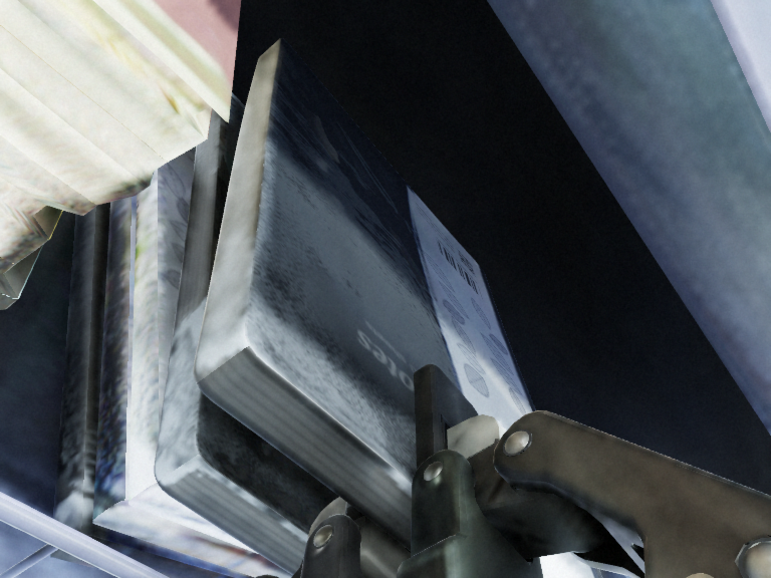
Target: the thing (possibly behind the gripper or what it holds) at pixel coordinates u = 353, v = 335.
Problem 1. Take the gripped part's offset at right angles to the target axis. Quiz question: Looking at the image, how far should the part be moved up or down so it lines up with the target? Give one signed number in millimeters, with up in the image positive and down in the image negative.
+0.7 mm
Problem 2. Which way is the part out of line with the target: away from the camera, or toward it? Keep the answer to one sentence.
It is out of line toward the camera.
